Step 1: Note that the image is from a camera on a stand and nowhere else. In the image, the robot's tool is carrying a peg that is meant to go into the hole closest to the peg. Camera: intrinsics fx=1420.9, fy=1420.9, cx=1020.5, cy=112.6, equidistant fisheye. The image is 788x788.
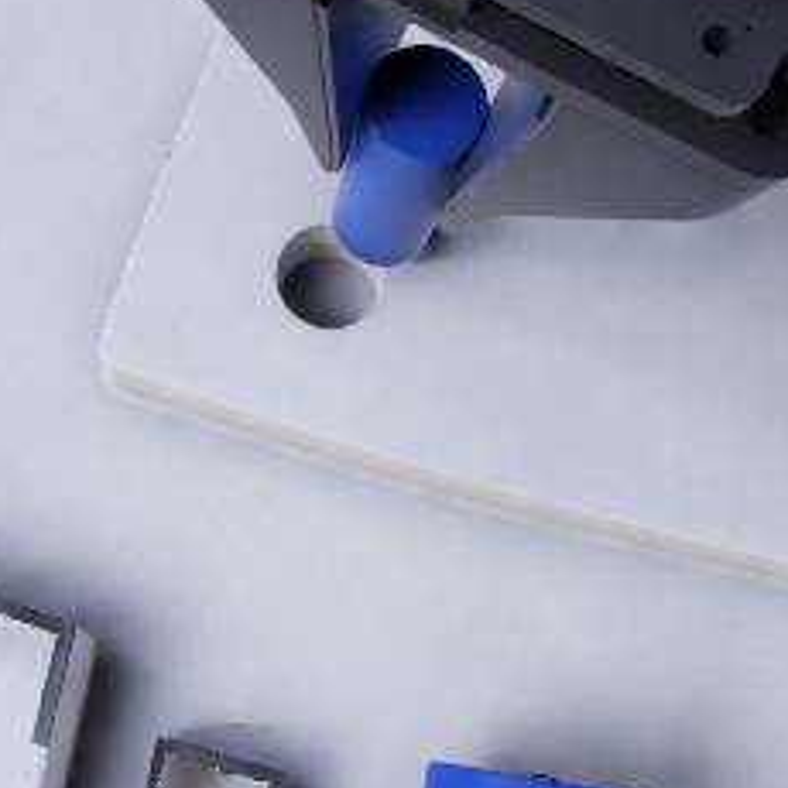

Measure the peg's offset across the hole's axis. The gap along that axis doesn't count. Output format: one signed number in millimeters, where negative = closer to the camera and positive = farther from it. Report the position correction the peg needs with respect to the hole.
-8.9
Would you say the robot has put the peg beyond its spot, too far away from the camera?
Yes
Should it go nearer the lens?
Yes
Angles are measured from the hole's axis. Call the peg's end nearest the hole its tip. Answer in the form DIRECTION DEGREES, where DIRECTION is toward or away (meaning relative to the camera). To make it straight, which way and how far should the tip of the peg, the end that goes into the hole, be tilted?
toward 5
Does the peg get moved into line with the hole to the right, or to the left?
left
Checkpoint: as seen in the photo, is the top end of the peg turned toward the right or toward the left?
right
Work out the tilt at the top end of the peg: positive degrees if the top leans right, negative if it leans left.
+4°
